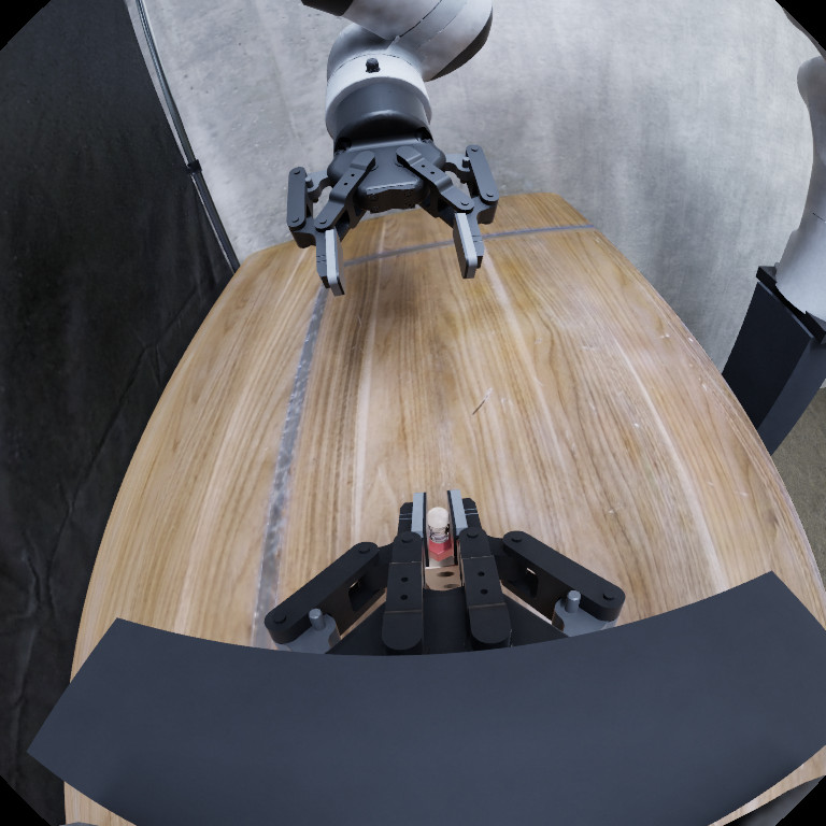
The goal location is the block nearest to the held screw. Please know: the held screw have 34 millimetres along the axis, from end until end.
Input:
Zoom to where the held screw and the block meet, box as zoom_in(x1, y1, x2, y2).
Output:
zoom_in(370, 510, 480, 620)
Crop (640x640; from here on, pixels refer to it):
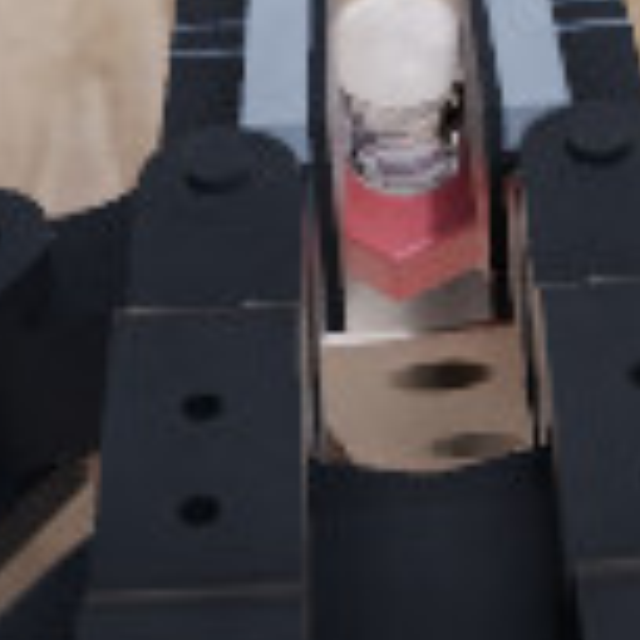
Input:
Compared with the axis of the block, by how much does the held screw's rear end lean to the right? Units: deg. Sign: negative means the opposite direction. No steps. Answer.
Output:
7
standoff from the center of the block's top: 4.0 mm
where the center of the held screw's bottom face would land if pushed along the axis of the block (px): (411, 201)
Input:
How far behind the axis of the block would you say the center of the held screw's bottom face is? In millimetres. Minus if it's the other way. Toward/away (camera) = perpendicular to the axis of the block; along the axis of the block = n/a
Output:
-0.5
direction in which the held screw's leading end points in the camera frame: [0.08, 0.67, 0.74]
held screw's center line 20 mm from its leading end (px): (400, 105)
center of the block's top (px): (409, 197)
